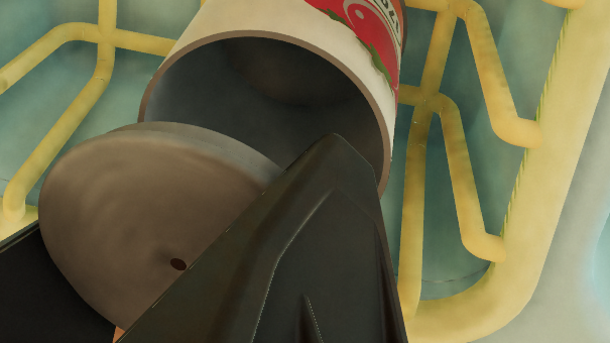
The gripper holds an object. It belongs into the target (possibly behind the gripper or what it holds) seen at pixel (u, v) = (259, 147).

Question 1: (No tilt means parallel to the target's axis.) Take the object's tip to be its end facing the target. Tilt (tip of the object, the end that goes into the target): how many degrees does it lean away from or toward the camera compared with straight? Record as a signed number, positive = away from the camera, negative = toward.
-9°
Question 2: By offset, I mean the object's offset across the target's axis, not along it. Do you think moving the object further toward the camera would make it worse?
No
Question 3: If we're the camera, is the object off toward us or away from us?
away from us
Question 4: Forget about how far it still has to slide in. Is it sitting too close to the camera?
No
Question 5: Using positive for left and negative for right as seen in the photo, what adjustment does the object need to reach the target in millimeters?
-4.8 mm
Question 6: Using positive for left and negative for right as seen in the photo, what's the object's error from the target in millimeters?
+4.8 mm
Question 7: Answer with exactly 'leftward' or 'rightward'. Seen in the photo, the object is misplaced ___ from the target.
leftward
